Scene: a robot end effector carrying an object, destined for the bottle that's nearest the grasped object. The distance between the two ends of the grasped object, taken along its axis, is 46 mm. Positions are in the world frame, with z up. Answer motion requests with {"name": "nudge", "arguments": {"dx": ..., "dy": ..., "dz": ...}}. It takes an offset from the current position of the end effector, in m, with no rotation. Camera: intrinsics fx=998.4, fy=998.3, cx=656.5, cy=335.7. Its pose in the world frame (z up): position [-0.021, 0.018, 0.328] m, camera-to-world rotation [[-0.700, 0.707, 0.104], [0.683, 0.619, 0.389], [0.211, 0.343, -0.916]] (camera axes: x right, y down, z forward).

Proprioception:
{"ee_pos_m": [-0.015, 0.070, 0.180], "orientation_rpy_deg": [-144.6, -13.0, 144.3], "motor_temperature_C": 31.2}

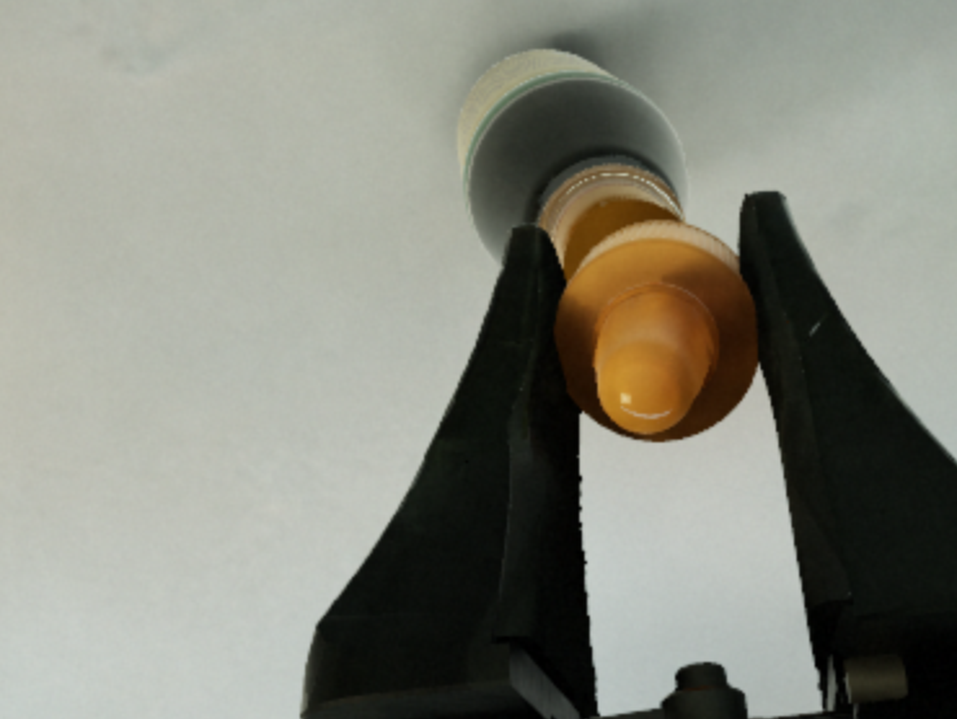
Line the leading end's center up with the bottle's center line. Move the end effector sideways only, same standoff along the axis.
{"name": "nudge", "arguments": {"dx": 0.000, "dy": 0.000, "dz": 0.000}}
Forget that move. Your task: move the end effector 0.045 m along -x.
{"name": "nudge", "arguments": {"dx": -0.045, "dy": 0.000, "dz": 0.000}}
